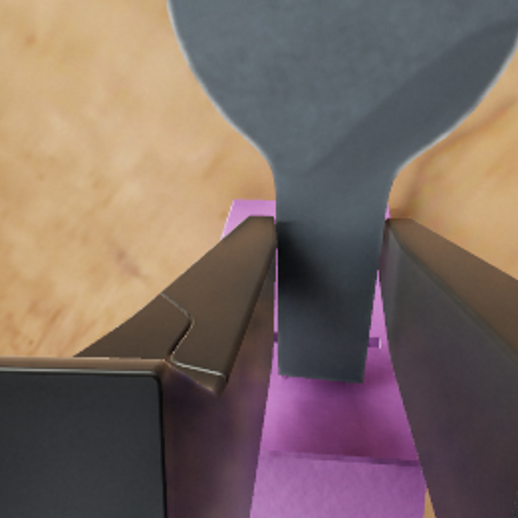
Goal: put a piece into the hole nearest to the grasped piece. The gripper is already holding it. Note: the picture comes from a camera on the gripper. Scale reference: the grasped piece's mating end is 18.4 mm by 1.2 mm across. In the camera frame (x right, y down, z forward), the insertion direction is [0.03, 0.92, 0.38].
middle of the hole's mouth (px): (322, 339)
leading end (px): (320, 377)
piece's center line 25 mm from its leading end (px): (328, 240)
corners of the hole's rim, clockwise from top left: (266, 331), (379, 337), (380, 347), (264, 341)
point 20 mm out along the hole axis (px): (324, 239)
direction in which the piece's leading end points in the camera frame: [-0.01, 0.93, 0.37]
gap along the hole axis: 0.7 mm
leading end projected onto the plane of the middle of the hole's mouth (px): (320, 381)
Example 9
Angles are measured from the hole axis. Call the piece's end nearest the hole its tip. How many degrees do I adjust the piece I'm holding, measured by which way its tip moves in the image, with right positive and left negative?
2°
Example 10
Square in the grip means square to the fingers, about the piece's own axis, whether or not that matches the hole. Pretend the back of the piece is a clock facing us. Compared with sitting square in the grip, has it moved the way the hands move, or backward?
It has moved the way the hands move, 8°.
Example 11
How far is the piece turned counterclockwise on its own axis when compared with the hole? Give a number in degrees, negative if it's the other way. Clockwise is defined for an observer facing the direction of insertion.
-3
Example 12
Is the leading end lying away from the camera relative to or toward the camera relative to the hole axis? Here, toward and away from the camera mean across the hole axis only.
toward
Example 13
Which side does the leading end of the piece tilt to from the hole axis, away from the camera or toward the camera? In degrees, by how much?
1 degree toward
